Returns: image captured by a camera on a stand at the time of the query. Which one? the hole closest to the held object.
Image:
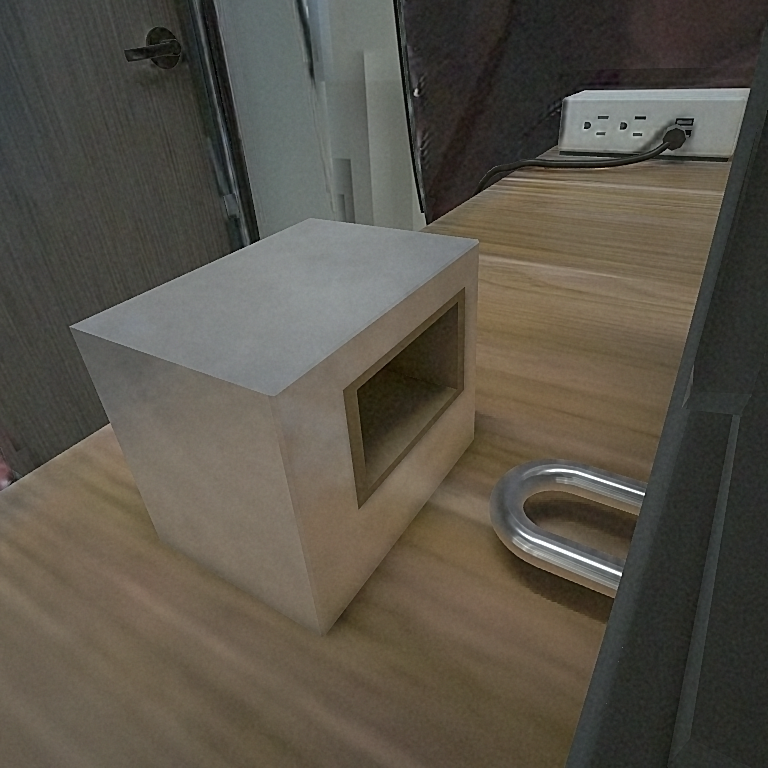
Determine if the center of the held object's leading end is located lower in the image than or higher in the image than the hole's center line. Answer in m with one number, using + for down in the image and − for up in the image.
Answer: 0.017
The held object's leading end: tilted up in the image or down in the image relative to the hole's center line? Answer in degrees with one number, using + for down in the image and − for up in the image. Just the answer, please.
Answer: 1
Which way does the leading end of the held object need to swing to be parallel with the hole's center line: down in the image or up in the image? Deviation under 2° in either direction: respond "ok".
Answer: ok
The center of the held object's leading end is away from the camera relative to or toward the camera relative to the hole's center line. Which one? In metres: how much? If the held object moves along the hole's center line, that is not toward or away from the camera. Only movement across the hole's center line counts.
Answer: 0.021 m away
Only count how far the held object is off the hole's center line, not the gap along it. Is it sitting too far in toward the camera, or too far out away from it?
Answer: Too far out away from it
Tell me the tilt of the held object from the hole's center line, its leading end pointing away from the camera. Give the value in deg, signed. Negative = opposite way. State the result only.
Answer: 0
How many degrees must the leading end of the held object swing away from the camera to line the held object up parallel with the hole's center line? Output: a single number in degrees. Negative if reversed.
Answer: 0
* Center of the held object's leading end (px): [494, 488]
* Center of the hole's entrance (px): [415, 389]
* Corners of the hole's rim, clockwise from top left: [356, 390], [457, 301], [457, 389], [368, 489]
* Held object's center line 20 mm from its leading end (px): [575, 516]
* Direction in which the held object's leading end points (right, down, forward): [-0.84, -0.24, 0.48]
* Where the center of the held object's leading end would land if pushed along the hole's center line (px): [427, 464]
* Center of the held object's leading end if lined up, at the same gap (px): [491, 411]
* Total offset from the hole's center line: 0.027 m
